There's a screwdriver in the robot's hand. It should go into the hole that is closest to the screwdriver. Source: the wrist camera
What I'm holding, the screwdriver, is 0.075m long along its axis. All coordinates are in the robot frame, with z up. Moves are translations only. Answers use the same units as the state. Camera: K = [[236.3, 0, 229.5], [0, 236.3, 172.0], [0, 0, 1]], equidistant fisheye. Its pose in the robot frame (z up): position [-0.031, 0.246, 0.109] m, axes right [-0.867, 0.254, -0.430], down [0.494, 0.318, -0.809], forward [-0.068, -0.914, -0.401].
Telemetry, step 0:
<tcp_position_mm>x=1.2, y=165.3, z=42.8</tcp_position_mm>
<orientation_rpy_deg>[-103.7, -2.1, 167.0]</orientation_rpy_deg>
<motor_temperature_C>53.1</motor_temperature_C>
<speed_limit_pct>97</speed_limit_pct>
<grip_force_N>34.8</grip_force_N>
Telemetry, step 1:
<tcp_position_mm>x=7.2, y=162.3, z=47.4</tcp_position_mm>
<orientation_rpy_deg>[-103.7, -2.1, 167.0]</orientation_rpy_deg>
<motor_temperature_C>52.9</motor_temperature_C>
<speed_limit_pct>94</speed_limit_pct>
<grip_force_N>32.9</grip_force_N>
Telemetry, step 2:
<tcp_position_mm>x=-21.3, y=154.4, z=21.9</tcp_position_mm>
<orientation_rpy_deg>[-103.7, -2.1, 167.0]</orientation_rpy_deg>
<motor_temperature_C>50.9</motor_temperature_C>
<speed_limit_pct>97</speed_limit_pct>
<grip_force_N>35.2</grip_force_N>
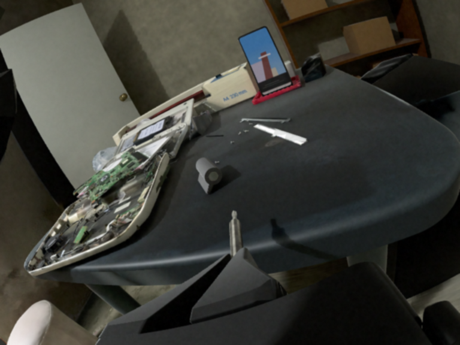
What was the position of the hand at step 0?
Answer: x=1.2, y=165.3, z=42.8
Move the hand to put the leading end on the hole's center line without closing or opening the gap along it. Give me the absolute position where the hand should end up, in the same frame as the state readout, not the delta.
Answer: x=-28.0, y=153.9, z=15.1
